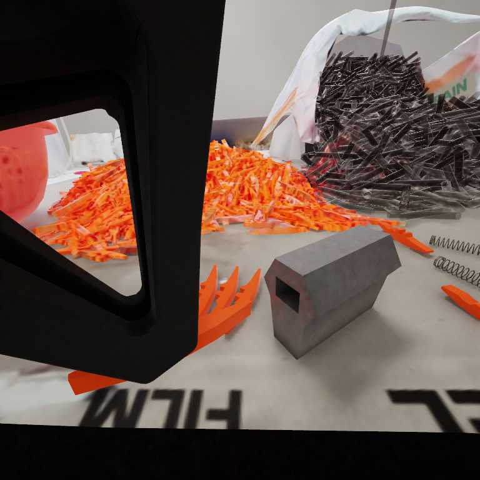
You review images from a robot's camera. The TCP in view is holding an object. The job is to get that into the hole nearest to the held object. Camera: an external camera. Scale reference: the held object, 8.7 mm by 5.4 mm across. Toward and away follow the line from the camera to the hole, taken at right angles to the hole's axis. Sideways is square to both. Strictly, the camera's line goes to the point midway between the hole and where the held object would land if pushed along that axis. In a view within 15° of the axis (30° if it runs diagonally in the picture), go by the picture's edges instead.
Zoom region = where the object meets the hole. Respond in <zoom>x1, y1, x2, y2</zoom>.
<zoom>200, 190, 380, 370</zoom>
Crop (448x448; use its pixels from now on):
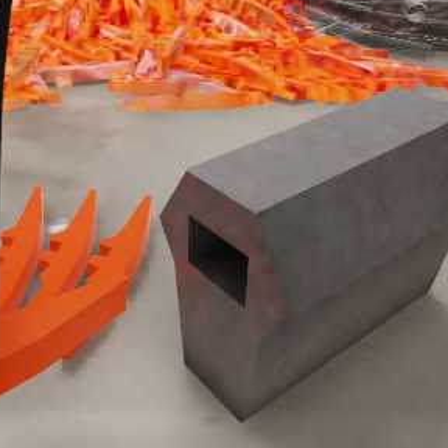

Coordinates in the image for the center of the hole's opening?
(215, 259)

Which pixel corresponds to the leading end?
(124, 291)

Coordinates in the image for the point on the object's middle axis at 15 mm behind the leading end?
(19, 335)

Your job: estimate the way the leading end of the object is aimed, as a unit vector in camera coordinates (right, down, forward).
[0.85, -0.21, 0.48]

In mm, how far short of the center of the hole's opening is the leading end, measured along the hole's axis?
16 mm

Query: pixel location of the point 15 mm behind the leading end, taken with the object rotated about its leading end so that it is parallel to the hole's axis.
(20, 342)

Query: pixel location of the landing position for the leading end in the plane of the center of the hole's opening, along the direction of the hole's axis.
(214, 247)

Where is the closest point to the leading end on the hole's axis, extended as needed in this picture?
(126, 304)

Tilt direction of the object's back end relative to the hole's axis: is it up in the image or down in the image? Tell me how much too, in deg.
Up, 3 deg

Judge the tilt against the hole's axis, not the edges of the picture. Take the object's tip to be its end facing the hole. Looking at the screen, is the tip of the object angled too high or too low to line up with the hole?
Too low

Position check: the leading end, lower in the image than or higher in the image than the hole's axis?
Higher

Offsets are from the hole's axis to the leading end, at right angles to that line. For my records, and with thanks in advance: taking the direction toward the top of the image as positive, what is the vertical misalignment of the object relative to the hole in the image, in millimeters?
+2 mm

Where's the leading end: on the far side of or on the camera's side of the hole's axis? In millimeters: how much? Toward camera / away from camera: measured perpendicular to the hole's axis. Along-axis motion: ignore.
Camera's side, 1 mm

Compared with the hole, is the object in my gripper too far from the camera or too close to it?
It's too close to the camera.

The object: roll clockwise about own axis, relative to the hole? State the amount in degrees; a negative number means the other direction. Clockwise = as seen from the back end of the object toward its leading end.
3

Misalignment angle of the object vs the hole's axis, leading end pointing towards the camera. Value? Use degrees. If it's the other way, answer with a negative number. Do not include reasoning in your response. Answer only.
-3

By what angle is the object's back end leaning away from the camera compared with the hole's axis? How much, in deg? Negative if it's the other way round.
-3
